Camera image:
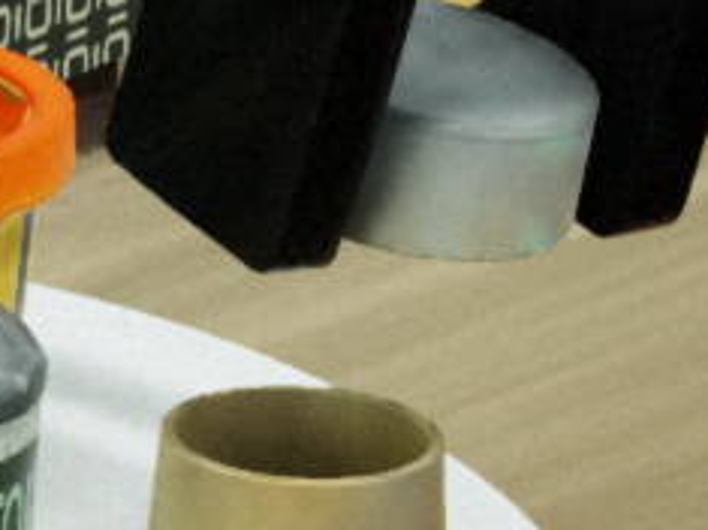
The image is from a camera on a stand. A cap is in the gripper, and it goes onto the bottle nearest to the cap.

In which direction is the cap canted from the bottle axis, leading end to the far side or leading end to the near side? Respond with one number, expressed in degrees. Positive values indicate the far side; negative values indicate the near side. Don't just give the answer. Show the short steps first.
If it were straight, the cap would be seen about 71° from end-on
It's seen about 68° from end-on
Its tail end leans 71 - 68 = 3° to the near side, so its leading end points to the far side
Answer: 3

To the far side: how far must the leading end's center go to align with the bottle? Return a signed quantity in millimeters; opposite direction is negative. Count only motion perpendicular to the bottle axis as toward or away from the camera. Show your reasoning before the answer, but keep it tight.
Leading end at (396, 190), bottle at (302, 431)
Gap along the axis ≈ 18.1 mm
Pushed straight on, it lands at (381, 408)
Its miss has a component of 28.4 px to the far side
Scale that way ≈ 4.44 px/mm
Offset = 28.4 / 4.44 = 6.4 mm
Answer: -6.4

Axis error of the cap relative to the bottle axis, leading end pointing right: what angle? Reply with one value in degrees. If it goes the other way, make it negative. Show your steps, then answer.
Leading end at (396, 190)
10 mm back along its center line: (426, 73)
If it were straight, that would be at (405, 67)
The difference has a component of 21.6 px right
At about 12.97 px/mm, that's 21.6 / 12.97 = 1.7 mm
Its tail end leans asin(1.7 / 10) = 10° that way, so its leading end points left
Answer: -10
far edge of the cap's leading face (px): (402, 122)
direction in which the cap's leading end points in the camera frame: [-0.20, 0.87, 0.44]
